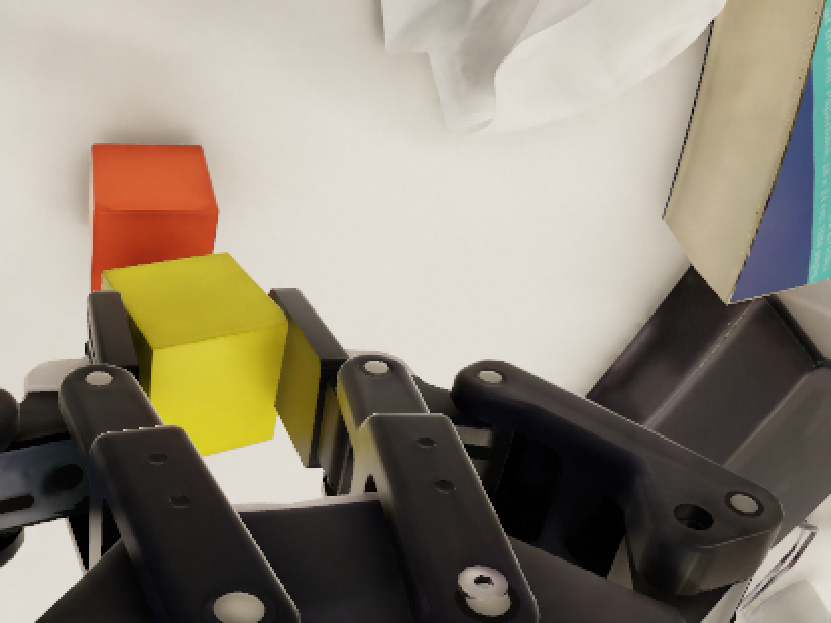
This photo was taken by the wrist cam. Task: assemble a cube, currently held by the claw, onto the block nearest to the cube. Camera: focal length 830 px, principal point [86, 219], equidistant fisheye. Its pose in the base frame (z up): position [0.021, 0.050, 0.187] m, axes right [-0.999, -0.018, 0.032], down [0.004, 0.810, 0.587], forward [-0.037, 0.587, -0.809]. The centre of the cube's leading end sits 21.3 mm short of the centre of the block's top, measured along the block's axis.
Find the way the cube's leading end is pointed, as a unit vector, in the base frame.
[0.26, 0.16, -0.95]

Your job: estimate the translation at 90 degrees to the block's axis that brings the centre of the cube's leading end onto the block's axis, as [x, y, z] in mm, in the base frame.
[0.1, -0.1, 0.0]

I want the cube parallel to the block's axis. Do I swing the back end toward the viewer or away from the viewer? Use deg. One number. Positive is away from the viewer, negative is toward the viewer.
+7

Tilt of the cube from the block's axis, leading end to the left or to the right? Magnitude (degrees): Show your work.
Leading end at [162, 319]
20 mm back along its center line: [198, 370]
If it were straight, that would be at [172, 385]
The difference has a component of 28.0 px to the right
At about 4.89 px/mm, that's 28.0 / 4.89 = 5.7 mm
Its back end leans asin(5.7 / 20) = 17° that way, so its leading end points to the left
So: 17° left

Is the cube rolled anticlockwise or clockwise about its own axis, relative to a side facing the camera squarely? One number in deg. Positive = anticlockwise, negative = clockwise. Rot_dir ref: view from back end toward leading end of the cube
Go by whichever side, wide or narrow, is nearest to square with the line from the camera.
-31

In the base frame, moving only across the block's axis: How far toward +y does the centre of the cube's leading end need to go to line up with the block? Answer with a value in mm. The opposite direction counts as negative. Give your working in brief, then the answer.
Move to the right ≈ -0.1 mm, along [-0.98, -0.18, 0.00]
Move away from the viewer ≈ -0.1 mm, along [-0.18, 0.98, 0.00]
y: -0.1 × -0.18 + -0.1 × 0.98 = -0.1 mm
So: -0.1

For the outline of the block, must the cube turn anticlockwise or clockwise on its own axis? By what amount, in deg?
0°

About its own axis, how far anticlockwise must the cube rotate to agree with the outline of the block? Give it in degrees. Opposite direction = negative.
0

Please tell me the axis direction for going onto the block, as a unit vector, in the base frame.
[0.00, 0.00, -1.00]

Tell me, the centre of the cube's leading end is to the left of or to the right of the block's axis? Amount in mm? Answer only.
0.1 mm right
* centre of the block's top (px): [153, 259]
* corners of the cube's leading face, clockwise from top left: [101, 270], [228, 250], [216, 362], [99, 385]
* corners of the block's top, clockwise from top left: [93, 209], [221, 209], [206, 304], [90, 305]
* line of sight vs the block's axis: 39°
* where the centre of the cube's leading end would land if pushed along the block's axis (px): [153, 259]
